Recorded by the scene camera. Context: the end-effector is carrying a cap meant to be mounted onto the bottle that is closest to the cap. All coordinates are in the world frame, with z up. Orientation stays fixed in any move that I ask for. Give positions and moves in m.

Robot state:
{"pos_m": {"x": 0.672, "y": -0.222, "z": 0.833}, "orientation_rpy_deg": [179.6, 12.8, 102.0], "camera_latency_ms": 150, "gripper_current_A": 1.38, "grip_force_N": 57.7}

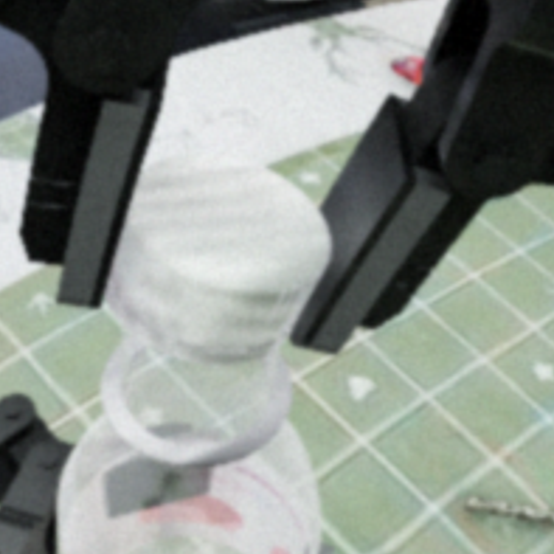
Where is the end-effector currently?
{"x": 0.672, "y": -0.222, "z": 0.833}
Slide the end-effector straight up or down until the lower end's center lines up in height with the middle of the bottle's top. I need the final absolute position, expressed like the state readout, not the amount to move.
{"x": 0.672, "y": -0.222, "z": 0.813}
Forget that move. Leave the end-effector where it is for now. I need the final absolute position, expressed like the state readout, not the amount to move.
{"x": 0.672, "y": -0.222, "z": 0.833}
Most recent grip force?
57.7 N
